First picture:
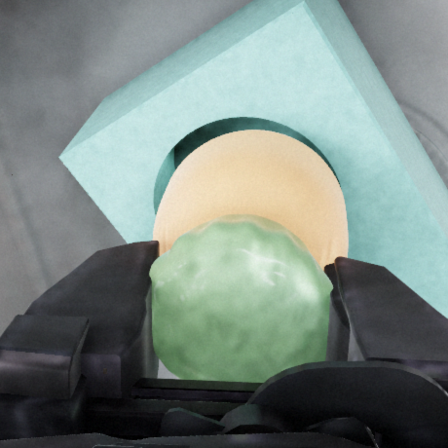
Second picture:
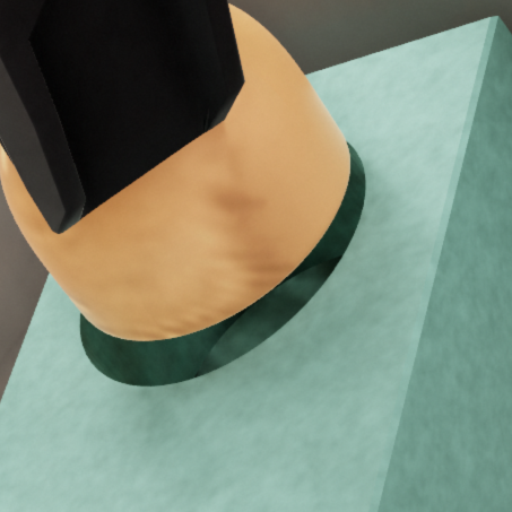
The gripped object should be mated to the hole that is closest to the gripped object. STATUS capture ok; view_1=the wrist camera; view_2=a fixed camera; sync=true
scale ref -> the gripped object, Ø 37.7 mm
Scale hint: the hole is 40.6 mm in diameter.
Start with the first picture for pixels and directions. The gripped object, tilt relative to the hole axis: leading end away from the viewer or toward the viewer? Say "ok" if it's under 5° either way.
ok
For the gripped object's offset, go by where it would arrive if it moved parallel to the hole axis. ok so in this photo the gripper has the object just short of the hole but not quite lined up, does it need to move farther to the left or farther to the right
farther to the left
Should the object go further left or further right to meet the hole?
left
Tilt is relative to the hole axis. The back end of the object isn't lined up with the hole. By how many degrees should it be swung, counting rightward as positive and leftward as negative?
-2°
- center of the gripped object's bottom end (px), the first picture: [254, 216]
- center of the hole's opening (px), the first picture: [248, 208]
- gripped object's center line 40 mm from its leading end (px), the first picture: [237, 322]
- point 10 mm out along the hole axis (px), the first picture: [242, 231]
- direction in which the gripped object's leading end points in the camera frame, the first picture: [0.09, -0.48, 0.87]
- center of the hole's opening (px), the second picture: [219, 253]
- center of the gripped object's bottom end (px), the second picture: [210, 225]
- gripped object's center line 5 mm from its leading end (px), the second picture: [189, 195]
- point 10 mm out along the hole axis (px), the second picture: [173, 197]
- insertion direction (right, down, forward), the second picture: [0.57, 0.68, 0.46]
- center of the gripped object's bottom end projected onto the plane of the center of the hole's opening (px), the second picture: [232, 252]
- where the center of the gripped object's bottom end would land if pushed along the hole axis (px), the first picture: [257, 205]
